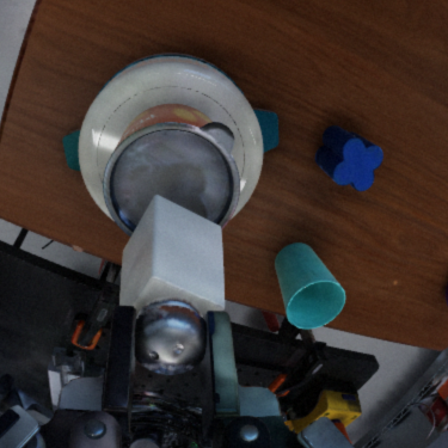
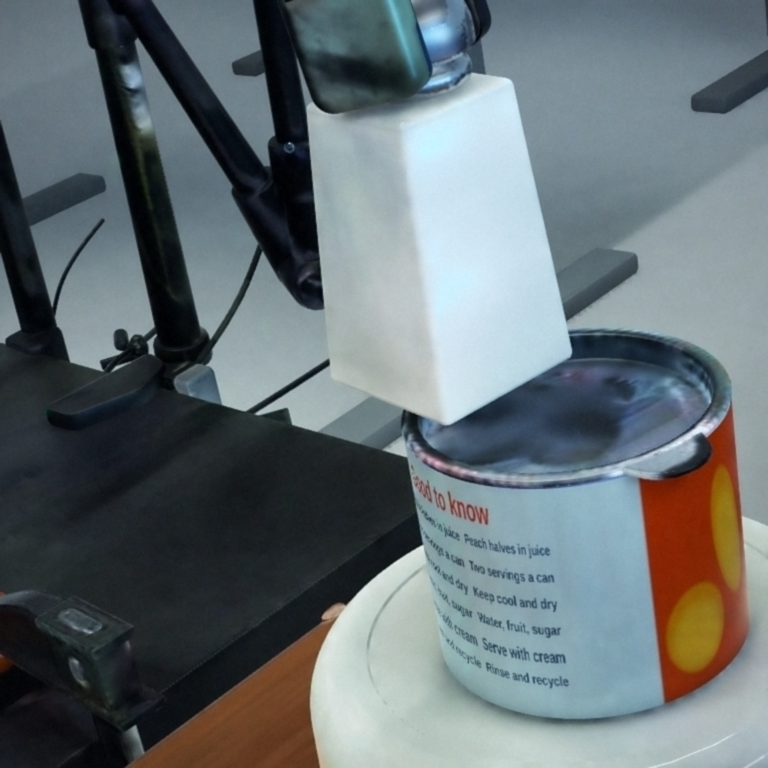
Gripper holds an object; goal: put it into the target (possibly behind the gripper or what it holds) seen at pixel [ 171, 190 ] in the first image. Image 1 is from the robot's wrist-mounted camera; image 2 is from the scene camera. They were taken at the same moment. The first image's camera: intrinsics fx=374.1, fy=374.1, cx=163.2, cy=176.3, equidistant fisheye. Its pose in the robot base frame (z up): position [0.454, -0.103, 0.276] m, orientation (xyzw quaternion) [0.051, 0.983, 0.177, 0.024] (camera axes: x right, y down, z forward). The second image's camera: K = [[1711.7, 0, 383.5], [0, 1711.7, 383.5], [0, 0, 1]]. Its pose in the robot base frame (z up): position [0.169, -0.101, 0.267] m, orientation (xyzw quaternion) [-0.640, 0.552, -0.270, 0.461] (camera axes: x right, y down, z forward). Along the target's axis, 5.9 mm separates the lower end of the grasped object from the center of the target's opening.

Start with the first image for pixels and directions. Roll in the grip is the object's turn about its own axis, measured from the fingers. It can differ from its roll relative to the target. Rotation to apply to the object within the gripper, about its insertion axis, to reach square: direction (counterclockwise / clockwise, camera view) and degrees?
counterclockwise, 24.1°

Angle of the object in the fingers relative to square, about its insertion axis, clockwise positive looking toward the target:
+24.1°

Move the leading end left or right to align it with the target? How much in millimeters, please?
left, 0.5 mm

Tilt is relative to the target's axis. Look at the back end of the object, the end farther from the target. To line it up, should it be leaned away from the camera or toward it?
Away

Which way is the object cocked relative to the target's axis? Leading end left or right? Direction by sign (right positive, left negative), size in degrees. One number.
-0.3

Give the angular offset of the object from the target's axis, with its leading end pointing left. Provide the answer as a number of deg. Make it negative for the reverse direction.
0.3

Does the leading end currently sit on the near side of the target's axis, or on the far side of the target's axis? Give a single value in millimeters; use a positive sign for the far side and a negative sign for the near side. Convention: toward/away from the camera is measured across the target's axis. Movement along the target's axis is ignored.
22.3

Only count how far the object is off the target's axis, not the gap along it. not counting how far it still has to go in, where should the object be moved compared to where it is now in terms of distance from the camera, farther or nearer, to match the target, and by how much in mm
nearer, 22.3 mm
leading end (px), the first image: [171, 239]
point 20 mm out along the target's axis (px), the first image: [170, 209]
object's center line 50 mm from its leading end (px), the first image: [170, 304]
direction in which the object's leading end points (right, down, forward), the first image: [0.02, -0.32, 0.95]
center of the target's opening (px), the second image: [563, 397]
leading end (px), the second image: [451, 369]
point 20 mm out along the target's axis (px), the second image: [551, 304]
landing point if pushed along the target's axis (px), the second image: [455, 396]
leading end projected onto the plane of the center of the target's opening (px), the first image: [171, 232]

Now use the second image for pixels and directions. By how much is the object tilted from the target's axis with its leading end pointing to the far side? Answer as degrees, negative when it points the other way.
0.9

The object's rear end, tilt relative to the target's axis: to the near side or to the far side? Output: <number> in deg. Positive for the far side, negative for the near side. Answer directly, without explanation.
-0.9
